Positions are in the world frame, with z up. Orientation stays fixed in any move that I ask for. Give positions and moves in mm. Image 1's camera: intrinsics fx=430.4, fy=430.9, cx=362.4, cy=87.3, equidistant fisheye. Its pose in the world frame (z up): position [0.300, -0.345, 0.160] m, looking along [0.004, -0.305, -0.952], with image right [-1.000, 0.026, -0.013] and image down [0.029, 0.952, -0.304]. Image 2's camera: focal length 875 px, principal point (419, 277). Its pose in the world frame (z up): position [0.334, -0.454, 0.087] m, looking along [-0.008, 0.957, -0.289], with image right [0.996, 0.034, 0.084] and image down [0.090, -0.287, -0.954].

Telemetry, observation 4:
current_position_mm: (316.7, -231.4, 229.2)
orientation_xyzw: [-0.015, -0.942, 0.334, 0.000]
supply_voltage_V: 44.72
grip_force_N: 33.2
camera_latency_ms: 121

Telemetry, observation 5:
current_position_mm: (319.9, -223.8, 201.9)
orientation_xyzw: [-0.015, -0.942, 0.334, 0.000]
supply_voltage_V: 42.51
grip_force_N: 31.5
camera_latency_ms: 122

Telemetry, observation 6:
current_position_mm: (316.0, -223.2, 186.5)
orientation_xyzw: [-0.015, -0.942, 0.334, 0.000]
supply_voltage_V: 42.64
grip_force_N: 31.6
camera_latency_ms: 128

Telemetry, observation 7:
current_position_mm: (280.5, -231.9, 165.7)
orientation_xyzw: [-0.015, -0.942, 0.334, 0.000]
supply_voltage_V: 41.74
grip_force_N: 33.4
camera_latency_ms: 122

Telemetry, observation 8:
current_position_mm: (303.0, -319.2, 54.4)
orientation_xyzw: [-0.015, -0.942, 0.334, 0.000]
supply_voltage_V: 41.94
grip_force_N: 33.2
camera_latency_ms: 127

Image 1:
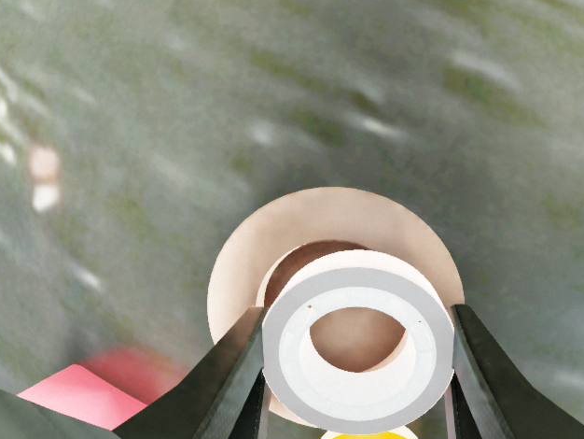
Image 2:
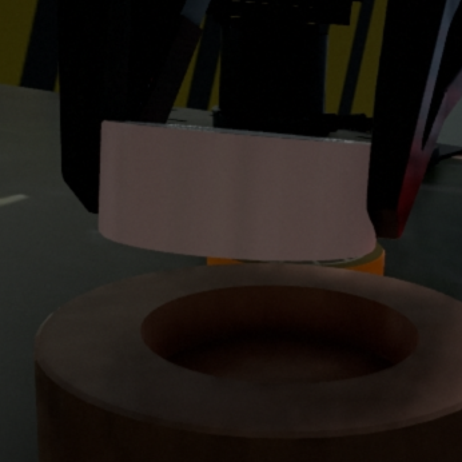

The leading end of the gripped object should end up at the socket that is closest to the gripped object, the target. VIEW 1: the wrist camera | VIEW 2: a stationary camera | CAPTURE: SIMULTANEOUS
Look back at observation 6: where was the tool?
(316.0, -223.2, 186.5)
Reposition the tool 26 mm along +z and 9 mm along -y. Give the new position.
(303.0, -328.2, 80.4)
